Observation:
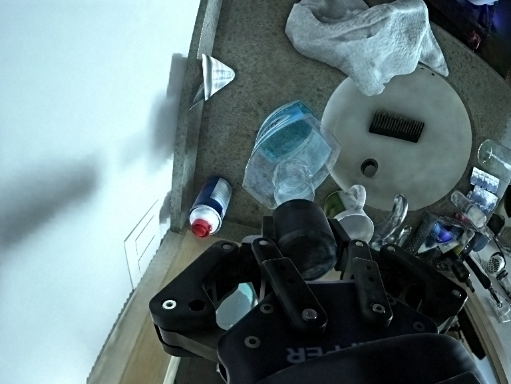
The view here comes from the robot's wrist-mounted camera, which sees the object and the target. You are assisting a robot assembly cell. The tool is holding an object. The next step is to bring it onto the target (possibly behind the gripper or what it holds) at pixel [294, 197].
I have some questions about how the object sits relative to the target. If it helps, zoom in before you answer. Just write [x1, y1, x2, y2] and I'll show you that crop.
[250, 140, 390, 280]
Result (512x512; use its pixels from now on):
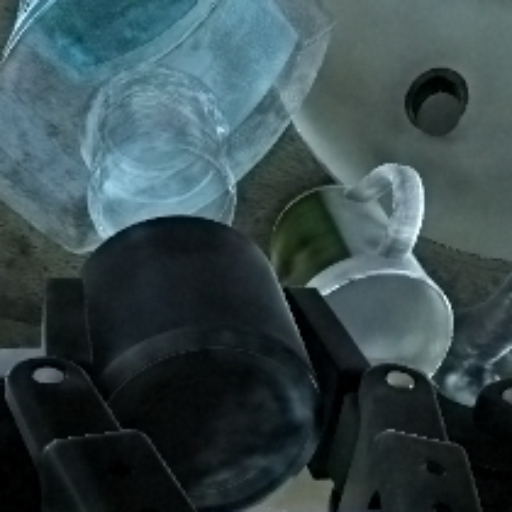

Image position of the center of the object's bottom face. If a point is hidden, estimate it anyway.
(175, 307)

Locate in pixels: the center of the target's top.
(163, 211)

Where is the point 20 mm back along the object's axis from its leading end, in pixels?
(188, 362)

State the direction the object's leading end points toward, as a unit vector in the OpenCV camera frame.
[0.03, -0.38, 0.92]

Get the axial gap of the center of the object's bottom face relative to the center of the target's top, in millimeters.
39.0

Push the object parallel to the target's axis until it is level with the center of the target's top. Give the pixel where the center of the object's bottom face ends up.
(163, 211)

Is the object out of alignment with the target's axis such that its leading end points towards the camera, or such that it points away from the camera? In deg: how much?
5° away

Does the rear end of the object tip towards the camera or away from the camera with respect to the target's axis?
Towards

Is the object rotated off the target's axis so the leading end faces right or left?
Left

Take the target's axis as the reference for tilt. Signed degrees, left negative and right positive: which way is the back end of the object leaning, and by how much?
+4°
